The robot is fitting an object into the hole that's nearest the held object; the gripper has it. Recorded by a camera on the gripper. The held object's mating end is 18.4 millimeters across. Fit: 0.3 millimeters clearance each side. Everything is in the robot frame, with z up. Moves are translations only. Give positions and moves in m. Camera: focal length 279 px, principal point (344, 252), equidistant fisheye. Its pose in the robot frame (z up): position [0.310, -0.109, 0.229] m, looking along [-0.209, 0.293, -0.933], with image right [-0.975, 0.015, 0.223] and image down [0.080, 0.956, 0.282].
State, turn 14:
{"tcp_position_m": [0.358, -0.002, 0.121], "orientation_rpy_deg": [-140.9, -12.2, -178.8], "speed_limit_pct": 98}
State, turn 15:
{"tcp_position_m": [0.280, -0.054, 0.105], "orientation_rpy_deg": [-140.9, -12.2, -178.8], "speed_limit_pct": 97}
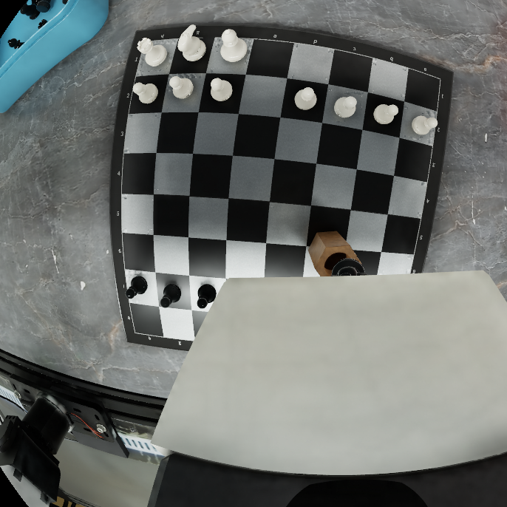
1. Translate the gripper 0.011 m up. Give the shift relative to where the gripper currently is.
[0.000, 0.000, 0.011]

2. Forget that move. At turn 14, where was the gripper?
[0.358, -0.002, 0.121]
